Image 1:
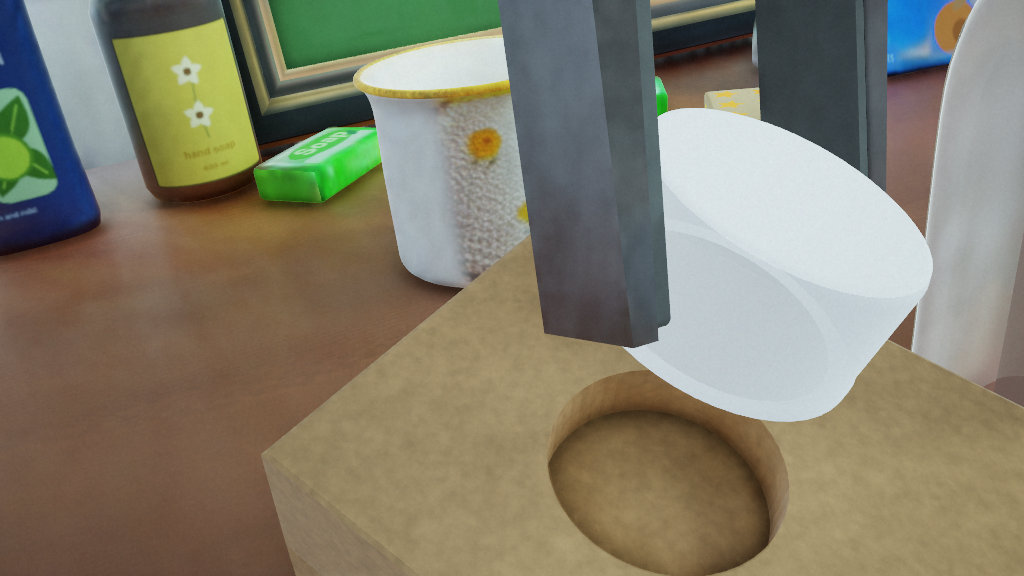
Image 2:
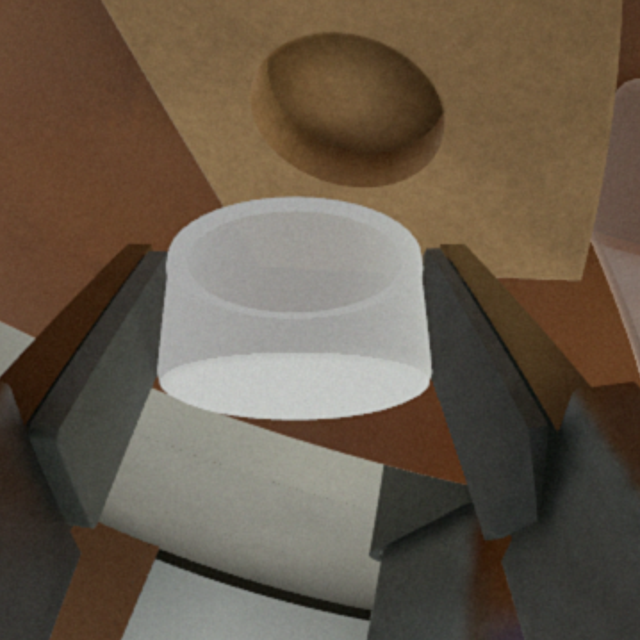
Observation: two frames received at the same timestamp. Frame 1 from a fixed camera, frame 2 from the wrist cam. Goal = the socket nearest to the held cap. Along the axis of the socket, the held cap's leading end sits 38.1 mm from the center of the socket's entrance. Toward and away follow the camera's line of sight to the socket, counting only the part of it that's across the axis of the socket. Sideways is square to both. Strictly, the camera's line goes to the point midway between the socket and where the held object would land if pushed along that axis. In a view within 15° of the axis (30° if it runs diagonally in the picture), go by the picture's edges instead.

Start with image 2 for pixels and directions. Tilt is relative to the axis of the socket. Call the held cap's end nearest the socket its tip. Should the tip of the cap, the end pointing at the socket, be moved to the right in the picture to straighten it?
Yes

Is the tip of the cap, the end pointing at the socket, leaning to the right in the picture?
No

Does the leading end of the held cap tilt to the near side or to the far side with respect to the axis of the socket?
Near side

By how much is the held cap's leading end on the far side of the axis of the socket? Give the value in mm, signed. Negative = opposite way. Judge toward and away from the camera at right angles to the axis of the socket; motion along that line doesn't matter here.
0.1
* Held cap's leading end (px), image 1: x=715, y=307
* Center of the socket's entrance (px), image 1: x=667, y=462
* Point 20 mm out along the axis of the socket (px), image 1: x=690, y=389
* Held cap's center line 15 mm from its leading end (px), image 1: x=769, y=222
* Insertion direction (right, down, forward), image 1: [-0.05, 0.71, 0.70]
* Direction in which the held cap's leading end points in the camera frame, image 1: [-0.31, 0.74, 0.60]
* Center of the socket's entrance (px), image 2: x=344, y=119
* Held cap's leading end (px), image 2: x=294, y=271
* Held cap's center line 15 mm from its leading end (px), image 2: x=294, y=361
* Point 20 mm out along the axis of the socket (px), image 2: x=322, y=188
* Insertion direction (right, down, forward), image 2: [0.28, -0.79, 0.54]
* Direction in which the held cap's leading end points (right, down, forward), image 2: [0.01, -0.86, 0.50]
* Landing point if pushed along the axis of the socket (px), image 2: x=344, y=119
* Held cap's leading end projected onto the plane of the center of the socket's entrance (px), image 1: x=666, y=463

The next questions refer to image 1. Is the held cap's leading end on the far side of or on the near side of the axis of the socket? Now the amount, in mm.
0.1 mm to the near side
